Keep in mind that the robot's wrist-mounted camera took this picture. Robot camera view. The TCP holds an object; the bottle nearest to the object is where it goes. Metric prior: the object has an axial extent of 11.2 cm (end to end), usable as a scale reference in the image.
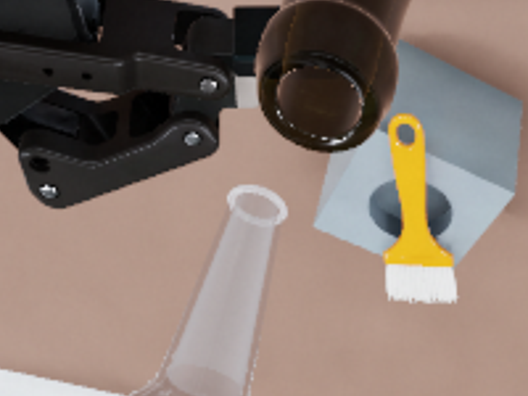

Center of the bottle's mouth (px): [318, 105]
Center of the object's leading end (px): [258, 202]
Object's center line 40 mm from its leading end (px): [207, 370]
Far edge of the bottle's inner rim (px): [309, 137]
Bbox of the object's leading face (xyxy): [228, 182, 287, 221]
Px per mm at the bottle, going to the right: 4.5
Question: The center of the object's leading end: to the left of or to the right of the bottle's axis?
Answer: Left
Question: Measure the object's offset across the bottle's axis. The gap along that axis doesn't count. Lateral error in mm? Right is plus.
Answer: -6.7 mm
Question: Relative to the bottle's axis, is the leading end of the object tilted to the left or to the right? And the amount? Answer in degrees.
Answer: 0°
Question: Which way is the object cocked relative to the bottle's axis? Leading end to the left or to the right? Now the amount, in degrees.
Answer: 0°
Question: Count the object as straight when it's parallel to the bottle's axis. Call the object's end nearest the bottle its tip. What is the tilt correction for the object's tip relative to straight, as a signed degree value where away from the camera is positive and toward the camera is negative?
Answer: +7°
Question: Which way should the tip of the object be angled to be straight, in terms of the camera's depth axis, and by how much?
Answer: Away from the camera, 7°
